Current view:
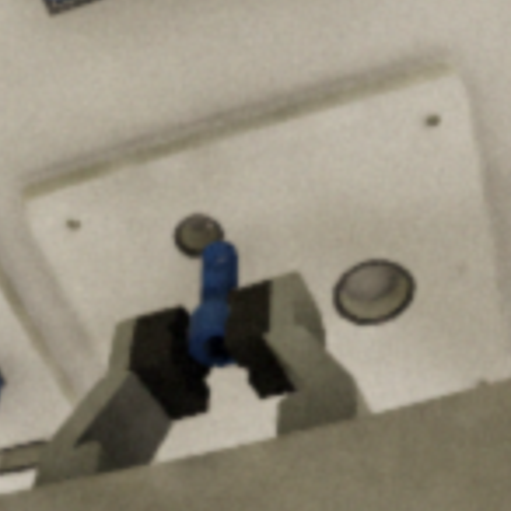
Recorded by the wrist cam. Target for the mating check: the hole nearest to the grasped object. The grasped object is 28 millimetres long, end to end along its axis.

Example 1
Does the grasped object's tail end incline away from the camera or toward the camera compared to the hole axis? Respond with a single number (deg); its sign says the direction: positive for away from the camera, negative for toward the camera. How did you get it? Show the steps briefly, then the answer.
Leading end at x=219, y=253
20 mm back along its center line: x=219, y=319
If it were straight, that would be at x=221, y=309
The difference has a component of 10.8 px away from the camera
At about 3.73 px/mm, that's 10.8 / 3.73 = 2.9 mm
Its tail end leans asin(2.9 / 20) = 8° that way, so its leading end points toward the camera
Final answer: 8
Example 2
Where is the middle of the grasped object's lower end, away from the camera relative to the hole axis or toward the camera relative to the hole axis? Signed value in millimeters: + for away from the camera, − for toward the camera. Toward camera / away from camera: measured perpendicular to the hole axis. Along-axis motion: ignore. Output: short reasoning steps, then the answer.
Leading end at x=219, y=253, hole at x=198, y=236
Gap along the axis ≈ 16.6 mm
Pushed straight in, it lands at x=218, y=214
Its miss has a component of 21.8 px toward the camera
Scale that way ≈ 3.44 px/mm
Offset = 21.8 / 3.44 = 6.3 mm
Final answer: -6.3
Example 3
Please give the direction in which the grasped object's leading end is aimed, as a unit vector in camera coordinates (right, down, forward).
[-0.05, -0.68, 0.73]
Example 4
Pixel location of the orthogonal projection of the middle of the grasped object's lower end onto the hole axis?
x=198, y=276
